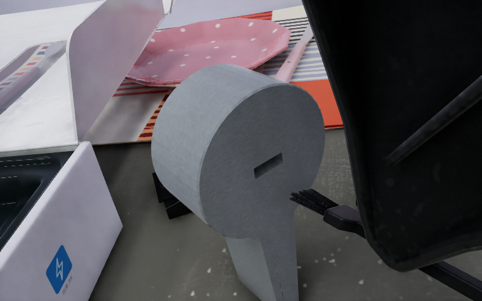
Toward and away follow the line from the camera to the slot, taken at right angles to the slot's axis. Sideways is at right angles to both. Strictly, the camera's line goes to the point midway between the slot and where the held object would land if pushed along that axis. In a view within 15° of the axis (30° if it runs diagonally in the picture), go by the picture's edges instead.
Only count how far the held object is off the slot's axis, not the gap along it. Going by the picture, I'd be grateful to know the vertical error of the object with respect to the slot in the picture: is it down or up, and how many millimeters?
Down, 3 mm
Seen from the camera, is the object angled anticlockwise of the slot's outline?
No
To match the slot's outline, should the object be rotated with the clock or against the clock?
against
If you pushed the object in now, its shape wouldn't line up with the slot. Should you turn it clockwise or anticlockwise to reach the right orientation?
Turn it anticlockwise.
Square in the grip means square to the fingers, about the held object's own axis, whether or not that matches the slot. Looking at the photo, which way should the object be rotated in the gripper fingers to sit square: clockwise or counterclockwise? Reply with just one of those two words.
counterclockwise
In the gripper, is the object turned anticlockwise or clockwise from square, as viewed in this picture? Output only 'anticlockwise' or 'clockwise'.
clockwise
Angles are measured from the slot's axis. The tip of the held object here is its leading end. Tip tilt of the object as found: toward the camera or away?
As found, the tip is tilted 8° toward the camera.
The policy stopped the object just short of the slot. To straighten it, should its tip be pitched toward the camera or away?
Its tip should be pitched away from the camera.
